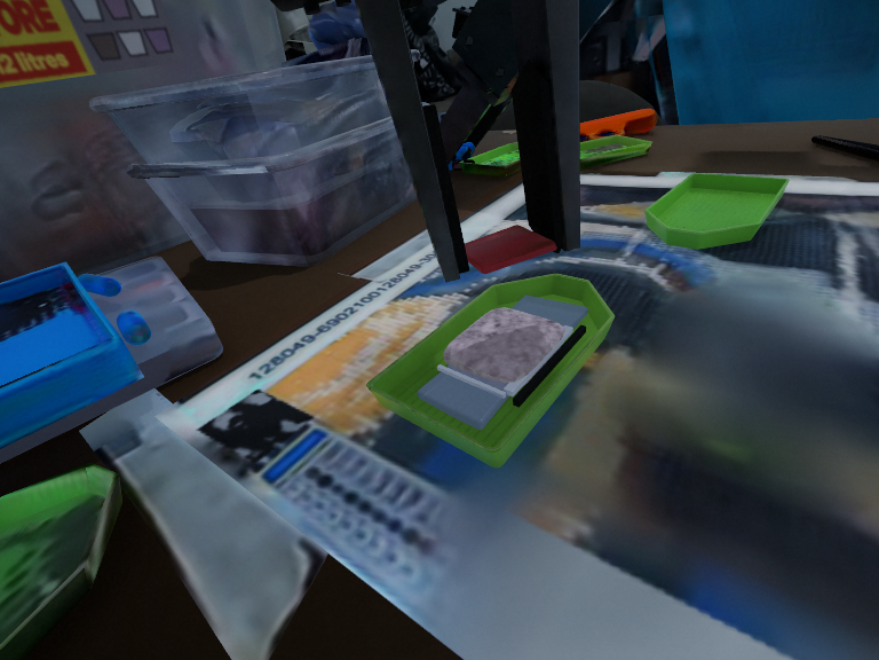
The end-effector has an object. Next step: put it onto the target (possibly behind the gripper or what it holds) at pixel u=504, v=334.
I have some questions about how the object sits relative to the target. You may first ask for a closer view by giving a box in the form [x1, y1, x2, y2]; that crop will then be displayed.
[400, 160, 660, 420]
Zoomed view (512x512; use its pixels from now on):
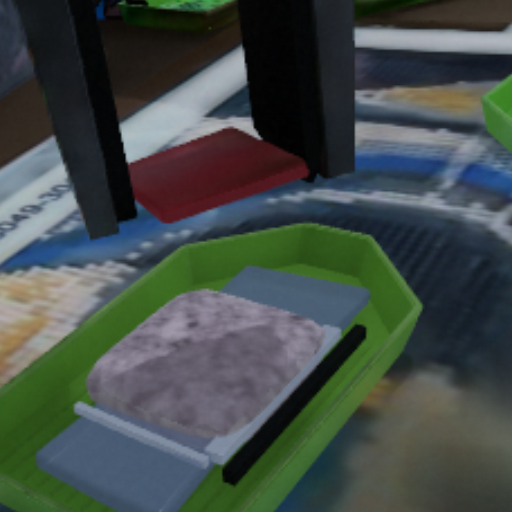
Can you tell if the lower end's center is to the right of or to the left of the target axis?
right
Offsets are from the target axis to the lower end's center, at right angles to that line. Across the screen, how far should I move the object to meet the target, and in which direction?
1 mm to the left
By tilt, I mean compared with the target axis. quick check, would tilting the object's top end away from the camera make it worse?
yes
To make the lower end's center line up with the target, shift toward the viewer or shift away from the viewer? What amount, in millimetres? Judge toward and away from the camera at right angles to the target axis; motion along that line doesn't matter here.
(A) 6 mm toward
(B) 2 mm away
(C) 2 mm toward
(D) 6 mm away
B
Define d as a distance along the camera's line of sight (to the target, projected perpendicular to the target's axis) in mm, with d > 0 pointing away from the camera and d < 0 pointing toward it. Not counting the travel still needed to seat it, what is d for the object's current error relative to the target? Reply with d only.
-2
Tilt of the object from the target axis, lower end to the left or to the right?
right
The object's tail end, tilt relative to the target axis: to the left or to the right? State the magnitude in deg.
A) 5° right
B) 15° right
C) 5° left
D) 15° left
C
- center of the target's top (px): [206, 343]
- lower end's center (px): [202, 177]
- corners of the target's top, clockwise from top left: [81, 367], [191, 279], [329, 319], [226, 425]
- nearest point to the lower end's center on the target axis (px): [197, 172]
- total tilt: 6°
